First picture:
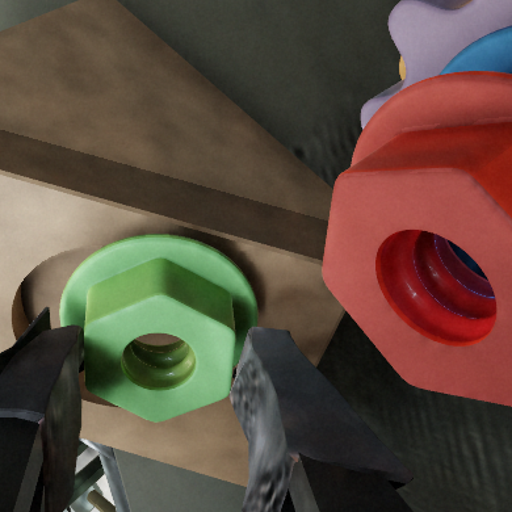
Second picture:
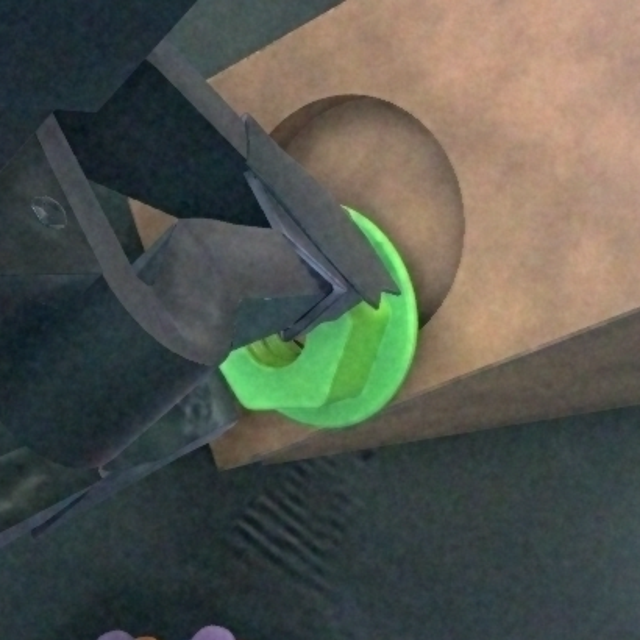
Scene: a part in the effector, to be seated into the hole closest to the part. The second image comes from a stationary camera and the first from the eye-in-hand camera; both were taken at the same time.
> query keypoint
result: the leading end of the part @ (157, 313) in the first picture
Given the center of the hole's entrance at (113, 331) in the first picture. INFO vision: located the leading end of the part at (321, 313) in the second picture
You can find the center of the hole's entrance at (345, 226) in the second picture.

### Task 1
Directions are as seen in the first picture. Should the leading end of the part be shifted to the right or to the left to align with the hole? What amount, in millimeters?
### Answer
7.3 mm left

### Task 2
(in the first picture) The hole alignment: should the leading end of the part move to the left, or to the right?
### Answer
Left

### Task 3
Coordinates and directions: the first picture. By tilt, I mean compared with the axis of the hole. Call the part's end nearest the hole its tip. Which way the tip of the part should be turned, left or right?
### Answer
It should be turned to the right.

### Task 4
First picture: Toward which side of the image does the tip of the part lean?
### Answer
Left

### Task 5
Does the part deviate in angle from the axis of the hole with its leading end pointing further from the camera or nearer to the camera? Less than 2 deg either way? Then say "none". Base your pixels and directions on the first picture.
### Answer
Further

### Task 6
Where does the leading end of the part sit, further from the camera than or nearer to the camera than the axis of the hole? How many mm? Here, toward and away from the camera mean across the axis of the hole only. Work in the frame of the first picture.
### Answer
11.0 mm nearer

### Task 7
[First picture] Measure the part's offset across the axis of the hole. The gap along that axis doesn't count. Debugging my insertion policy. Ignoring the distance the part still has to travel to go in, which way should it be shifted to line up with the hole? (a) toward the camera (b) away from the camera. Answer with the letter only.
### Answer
b
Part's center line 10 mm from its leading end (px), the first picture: (158, 350)
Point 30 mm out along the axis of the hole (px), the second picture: (235, 227)
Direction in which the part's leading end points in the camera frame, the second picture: [0.57, -0.16, 0.81]
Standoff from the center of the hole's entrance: 5.2 mm
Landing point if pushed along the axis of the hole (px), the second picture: (338, 311)
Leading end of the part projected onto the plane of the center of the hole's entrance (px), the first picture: (160, 294)

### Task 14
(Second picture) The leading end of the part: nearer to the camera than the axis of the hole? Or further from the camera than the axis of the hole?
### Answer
Further

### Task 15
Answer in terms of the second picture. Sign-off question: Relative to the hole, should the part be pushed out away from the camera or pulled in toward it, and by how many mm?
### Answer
In toward the camera, 2.1 mm
